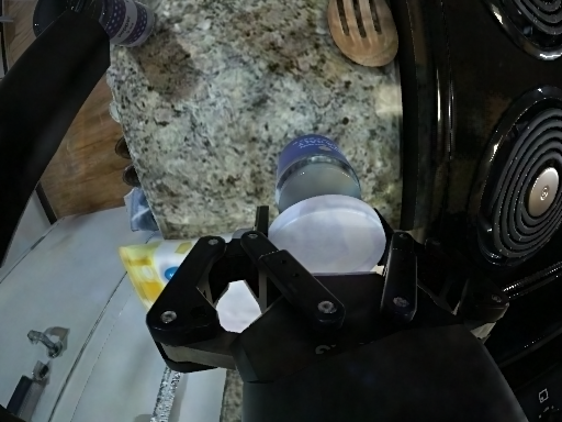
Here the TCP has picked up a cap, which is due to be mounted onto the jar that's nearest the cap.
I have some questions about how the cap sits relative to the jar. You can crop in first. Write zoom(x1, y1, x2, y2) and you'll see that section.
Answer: zoom(230, 130, 410, 310)
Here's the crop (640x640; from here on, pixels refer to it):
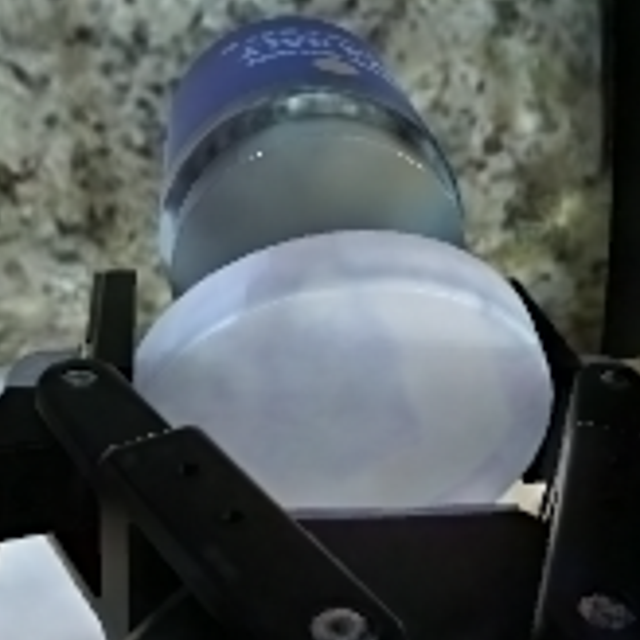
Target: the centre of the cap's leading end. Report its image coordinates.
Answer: [333, 399]
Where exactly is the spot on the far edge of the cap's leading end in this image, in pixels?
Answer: [362, 518]
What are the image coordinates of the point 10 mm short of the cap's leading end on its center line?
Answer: [343, 447]
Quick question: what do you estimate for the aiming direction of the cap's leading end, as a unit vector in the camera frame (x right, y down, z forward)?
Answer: [-0.02, -0.63, 0.77]
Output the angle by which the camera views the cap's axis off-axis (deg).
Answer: 47
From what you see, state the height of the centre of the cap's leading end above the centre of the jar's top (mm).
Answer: 39
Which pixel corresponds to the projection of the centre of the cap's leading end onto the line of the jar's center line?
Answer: [351, 395]
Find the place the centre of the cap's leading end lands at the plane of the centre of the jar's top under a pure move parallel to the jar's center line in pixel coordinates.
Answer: [307, 279]
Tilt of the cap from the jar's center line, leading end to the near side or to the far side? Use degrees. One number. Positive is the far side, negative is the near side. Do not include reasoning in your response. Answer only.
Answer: -10
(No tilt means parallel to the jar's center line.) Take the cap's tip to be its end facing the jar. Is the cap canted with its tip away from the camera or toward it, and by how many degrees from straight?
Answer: Tip toward the camera, 10°
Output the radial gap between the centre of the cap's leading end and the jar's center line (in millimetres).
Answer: 3
